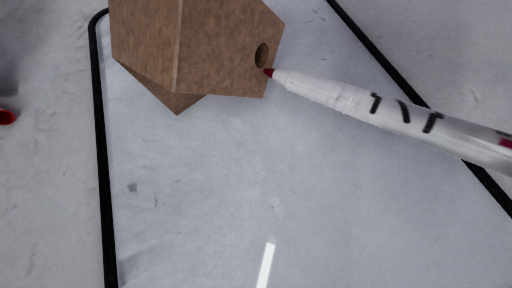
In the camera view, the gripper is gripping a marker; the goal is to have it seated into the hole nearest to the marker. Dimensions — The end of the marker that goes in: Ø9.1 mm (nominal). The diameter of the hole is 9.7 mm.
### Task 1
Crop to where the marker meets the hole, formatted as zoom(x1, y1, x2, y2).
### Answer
zoom(220, 0, 320, 100)
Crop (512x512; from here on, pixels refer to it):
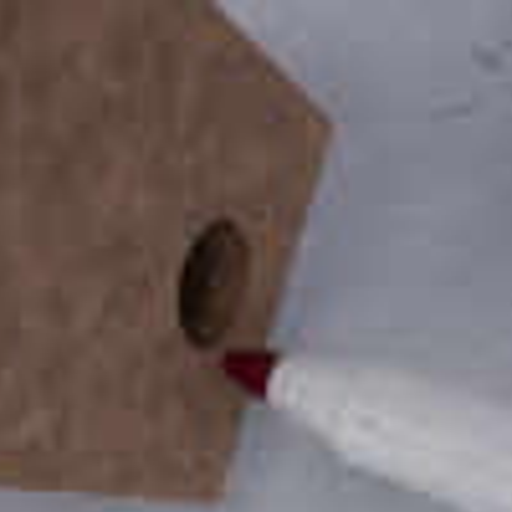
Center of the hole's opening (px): (214, 286)
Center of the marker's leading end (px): (224, 361)
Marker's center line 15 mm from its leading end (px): (370, 411)
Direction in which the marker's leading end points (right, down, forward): [-0.76, -0.47, 0.44]
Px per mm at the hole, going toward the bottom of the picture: 13.6
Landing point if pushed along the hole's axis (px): (217, 358)
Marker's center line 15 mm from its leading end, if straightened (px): (372, 409)
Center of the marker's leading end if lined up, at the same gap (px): (222, 288)
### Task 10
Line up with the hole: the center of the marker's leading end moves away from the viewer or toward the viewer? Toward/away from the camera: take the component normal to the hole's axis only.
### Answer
Toward
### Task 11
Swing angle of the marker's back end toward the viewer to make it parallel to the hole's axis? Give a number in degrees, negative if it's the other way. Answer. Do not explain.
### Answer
-1
